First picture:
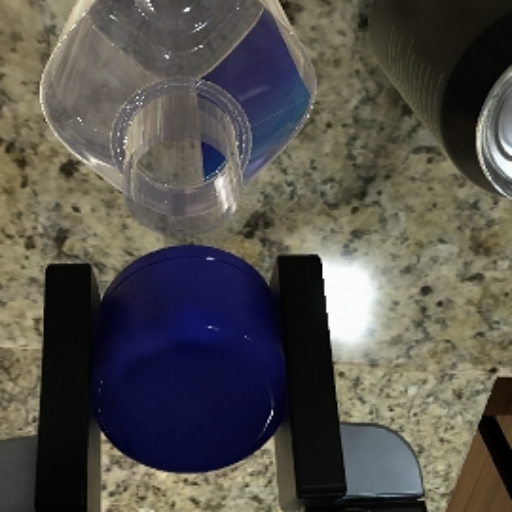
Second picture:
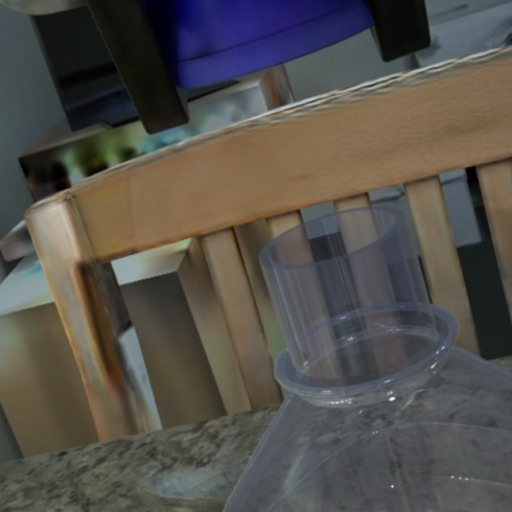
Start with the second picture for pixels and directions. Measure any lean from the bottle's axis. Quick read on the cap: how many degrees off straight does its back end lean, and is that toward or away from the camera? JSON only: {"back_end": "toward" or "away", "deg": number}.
{"back_end": "away", "deg": 2}

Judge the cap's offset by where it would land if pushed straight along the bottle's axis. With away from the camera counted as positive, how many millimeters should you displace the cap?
9.4 mm
